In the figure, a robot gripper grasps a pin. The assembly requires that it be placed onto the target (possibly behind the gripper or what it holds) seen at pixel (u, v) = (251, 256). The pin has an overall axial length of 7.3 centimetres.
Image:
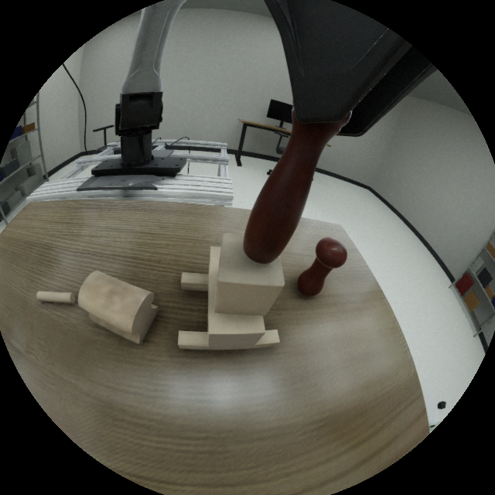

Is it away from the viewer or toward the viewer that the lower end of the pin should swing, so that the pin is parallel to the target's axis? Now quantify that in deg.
Toward, 3 degrees
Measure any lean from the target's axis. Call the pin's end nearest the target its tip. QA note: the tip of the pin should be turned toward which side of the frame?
Right
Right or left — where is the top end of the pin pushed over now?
It is pushed over to the right.
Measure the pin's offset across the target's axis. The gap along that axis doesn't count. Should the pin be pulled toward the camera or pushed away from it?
pulled
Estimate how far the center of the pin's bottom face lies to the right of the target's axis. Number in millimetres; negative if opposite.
3
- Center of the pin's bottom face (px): [260, 250]
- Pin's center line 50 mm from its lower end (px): [306, 143]
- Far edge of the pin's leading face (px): [263, 239]
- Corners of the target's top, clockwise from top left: [223, 231], [276, 238], [286, 287], [217, 280]
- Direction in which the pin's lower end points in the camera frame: [-0.25, 0.67, 0.70]
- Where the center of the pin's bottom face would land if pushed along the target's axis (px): [259, 253]
